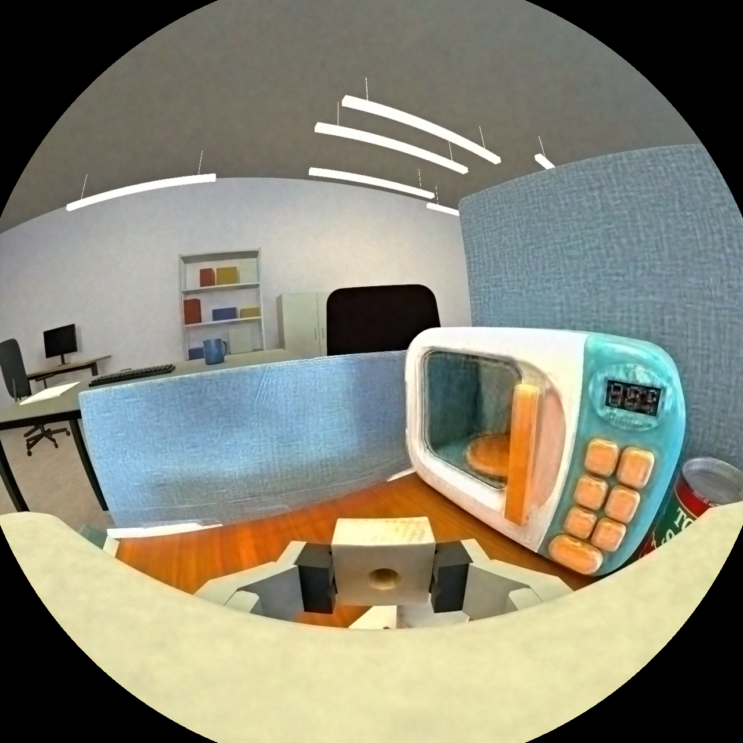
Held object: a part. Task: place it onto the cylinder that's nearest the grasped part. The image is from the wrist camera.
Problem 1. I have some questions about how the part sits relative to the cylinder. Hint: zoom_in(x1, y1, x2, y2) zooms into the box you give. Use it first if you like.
zoom_in(210, 443, 510, 743)
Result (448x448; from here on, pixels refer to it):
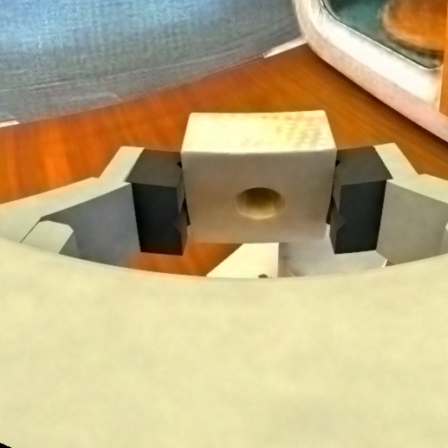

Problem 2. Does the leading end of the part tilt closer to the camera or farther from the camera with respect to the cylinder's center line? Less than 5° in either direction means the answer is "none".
Closer

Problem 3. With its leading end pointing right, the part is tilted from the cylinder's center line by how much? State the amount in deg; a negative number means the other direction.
0

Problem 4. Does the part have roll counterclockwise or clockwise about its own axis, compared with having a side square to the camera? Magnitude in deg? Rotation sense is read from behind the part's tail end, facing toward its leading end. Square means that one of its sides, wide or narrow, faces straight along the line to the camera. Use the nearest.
1° counterclockwise

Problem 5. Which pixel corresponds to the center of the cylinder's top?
x=335, y=243

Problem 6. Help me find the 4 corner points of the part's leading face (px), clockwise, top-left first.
x=197, y=201, x=317, y=199, x=325, y=240, x=191, y=243

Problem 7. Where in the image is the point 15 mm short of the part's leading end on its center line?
x=258, y=179

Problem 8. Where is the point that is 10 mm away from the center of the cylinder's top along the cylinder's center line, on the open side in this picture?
x=339, y=224

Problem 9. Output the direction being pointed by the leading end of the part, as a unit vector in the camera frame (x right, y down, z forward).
[0.02, 1.00, 0.06]

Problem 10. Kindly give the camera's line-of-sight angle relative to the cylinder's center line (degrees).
30

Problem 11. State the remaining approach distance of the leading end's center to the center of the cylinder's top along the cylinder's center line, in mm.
13.8 mm

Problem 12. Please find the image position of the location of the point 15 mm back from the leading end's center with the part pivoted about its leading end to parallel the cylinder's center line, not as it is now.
x=256, y=186

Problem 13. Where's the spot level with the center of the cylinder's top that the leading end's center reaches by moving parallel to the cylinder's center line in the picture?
x=259, y=248
